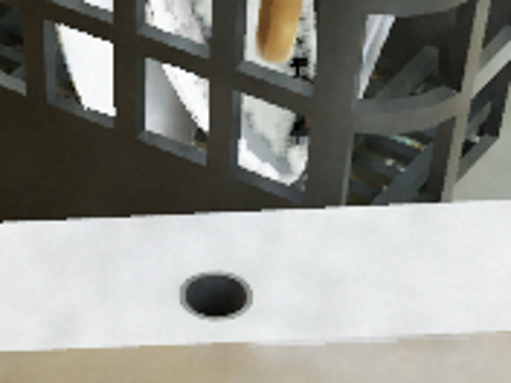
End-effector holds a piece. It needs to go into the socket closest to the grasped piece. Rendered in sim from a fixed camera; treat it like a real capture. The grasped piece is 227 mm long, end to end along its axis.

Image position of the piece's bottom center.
[273, 51]
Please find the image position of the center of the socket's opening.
[216, 295]
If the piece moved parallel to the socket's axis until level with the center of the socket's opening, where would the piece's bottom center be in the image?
[255, 308]
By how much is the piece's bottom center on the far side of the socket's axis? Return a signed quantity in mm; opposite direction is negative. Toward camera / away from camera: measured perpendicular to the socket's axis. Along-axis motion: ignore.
-1.6
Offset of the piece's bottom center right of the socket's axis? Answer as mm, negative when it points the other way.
+3.8
